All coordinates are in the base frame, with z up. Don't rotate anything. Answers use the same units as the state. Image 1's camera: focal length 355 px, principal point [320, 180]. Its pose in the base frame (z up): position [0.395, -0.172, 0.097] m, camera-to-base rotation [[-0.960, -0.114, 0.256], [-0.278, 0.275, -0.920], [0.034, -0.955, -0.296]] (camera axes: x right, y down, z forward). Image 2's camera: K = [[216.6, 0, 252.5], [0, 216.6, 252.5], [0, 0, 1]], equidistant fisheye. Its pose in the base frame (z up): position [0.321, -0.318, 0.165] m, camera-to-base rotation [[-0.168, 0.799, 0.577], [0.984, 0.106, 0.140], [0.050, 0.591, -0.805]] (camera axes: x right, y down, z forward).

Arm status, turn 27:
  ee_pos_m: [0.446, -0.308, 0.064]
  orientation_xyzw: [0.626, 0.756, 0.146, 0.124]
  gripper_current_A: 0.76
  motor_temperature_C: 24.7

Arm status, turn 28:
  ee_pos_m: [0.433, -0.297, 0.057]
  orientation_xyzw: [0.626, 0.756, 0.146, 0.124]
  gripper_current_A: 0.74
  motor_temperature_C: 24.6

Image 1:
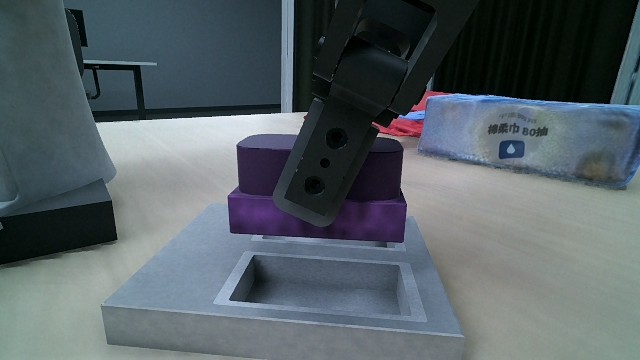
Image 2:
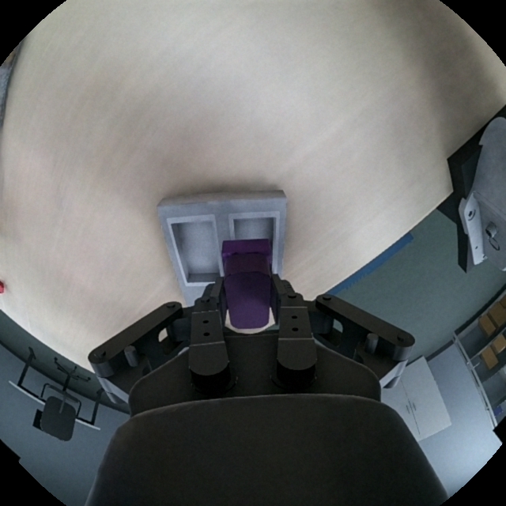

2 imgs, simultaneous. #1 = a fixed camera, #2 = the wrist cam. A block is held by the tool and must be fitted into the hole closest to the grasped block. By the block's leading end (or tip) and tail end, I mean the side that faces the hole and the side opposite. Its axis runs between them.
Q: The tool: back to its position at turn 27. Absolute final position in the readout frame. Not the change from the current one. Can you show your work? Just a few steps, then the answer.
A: Now at [0.433, -0.297, 0.057]
Move by [0.013, -0.011, 0.007]
x: 0.433 + 0.013 = 0.446
y: -0.297 - 0.011 = -0.308
z: 0.057 + 0.007 = 0.064
Answer: [0.446, -0.308, 0.064]
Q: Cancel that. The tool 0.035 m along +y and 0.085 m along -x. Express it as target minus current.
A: [-0.085, 0.035, 0.000]
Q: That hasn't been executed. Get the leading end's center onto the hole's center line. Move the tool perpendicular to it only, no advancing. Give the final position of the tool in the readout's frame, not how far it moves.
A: [0.429, -0.290, 0.057]
